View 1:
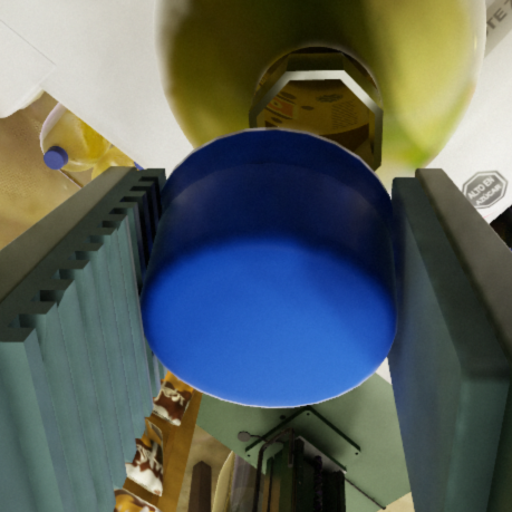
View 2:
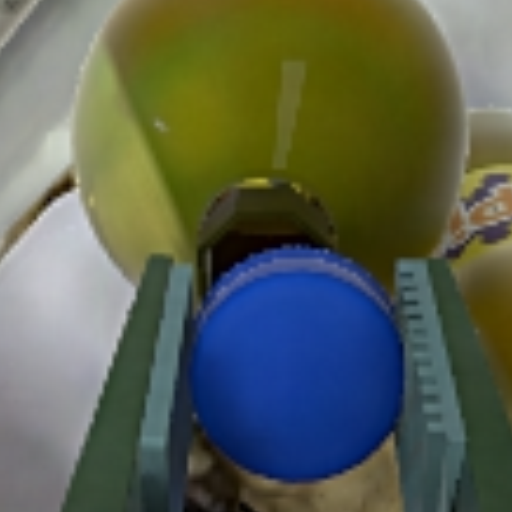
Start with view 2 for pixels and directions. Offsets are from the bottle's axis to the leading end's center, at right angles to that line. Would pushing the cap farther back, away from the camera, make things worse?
No

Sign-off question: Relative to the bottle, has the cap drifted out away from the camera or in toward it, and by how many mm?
In toward the camera, 1 mm

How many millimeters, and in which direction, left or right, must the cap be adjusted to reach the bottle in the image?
5 mm, left

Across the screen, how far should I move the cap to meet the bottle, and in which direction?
5 mm to the left

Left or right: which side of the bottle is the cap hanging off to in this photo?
right

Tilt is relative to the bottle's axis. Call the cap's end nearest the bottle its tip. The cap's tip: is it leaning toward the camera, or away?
away
